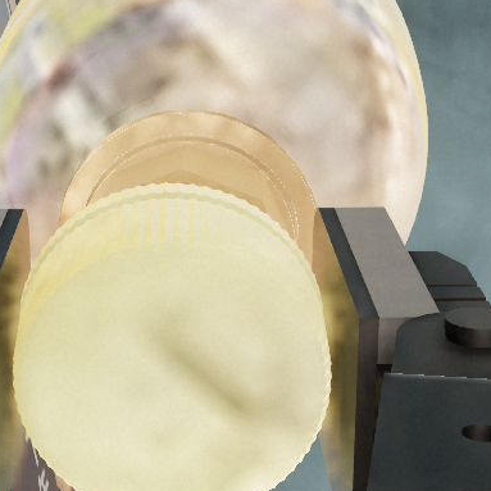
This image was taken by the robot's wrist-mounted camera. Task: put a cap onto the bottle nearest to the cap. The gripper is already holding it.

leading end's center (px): [170, 325]
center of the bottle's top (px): [182, 274]
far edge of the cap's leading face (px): [145, 457]
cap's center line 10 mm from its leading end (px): [169, 368]
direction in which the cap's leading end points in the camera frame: [0.05, -0.40, 0.91]
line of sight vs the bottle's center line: 21 degrees
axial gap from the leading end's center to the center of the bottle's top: 21.9 mm
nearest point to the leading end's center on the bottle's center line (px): [168, 350]
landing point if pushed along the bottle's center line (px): [185, 252]

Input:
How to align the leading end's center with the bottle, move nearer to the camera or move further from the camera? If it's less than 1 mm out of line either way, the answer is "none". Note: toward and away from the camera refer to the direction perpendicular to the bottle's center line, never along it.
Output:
further

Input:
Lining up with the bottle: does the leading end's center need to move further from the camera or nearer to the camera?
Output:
further

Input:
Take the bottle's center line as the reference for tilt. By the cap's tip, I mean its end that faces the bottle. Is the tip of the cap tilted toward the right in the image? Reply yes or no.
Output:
no

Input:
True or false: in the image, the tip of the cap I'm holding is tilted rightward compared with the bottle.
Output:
False
